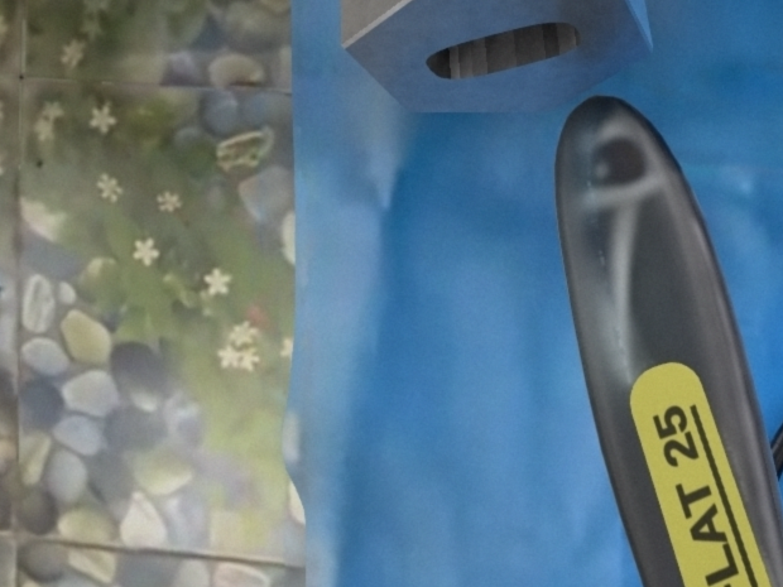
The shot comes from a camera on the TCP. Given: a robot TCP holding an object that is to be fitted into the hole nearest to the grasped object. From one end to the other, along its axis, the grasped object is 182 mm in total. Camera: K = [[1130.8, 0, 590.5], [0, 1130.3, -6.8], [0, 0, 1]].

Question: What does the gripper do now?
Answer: Swing the object's back end 6.0° left, pivoting on its leading end. Shift the object 12 mm left and 11 mm toward the camera. Then push it straight in.
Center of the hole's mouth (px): (503, 51)
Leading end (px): (593, 98)
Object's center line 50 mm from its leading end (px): (689, 459)
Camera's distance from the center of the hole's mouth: 15.5 cm
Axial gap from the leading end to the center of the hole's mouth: 3 mm
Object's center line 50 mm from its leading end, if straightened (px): (646, 468)
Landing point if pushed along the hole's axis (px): (590, 77)
